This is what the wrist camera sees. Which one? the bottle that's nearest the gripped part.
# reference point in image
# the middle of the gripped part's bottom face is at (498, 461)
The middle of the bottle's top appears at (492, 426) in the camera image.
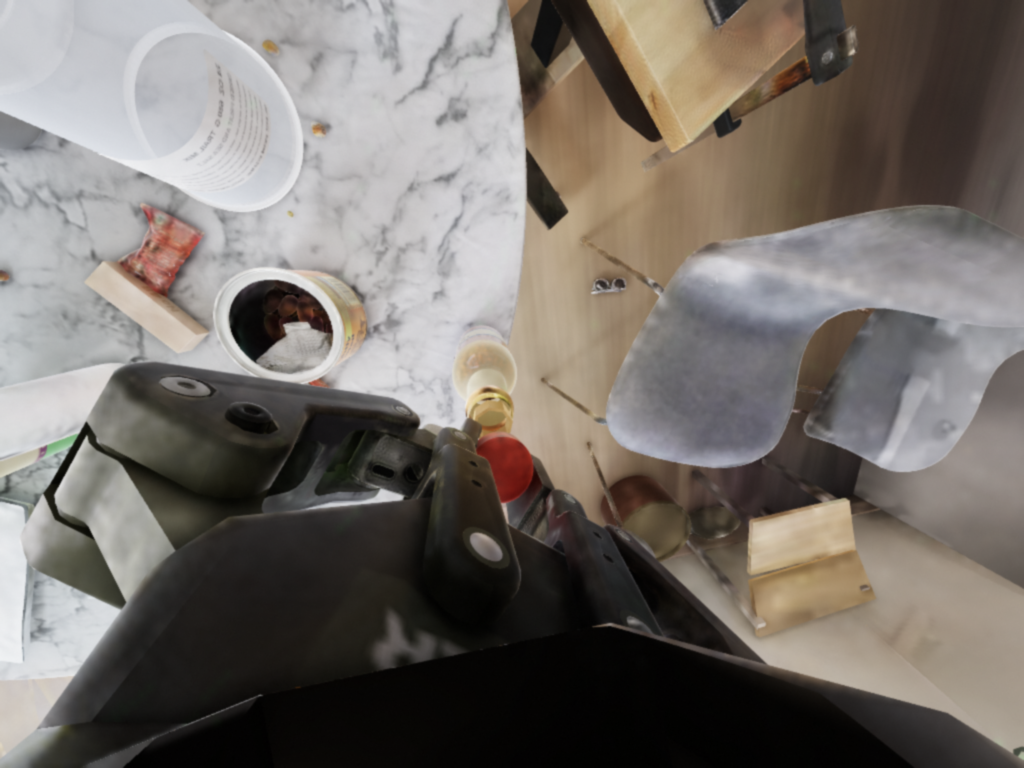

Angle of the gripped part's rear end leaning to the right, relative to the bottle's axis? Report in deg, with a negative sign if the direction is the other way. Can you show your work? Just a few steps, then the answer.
Leading end at (498, 461)
10 mm back along its center line: (501, 468)
If it were straight, that would be at (500, 476)
The difference has a component of 2.2 px to the right
At about 2.66 px/mm, that's 2.2 / 2.66 = 0.8 mm
Its rear end leans asin(0.8 / 10) = 5° that way, so its leading end points to the left
Final answer: 5
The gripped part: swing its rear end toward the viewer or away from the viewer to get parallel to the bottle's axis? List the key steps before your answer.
Leading end at (498, 461)
10 mm back along its center line: (501, 468)
If it were straight, that would be at (500, 476)
The difference has a component of 6.9 px toward the viewer
At about 2.26 px/mm, that's 6.9 / 2.26 = 3.1 mm
Its rear end leans asin(3.1 / 10) = 18° that way, so its leading end points away from the viewer
Final answer: Away
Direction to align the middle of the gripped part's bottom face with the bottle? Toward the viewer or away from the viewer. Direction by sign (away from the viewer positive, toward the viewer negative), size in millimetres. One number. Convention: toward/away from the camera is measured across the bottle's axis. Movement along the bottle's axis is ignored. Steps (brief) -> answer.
Leading end at (498, 461), bottle at (492, 426)
Gap along the axis ≈ 25.4 mm
Pushed straight on, it lands at (493, 432)
Its miss has a component of 7.0 px away from the viewer
Scale that way ≈ 1.86 px/mm
Offset = 7.0 / 1.86 = 3.8 mm
Final answer: -3.8
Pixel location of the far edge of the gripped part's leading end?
(503, 491)
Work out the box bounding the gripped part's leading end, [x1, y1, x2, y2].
[468, 431, 526, 491]
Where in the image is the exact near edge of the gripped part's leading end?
(492, 431)
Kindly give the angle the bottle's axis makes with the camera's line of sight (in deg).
26 degrees
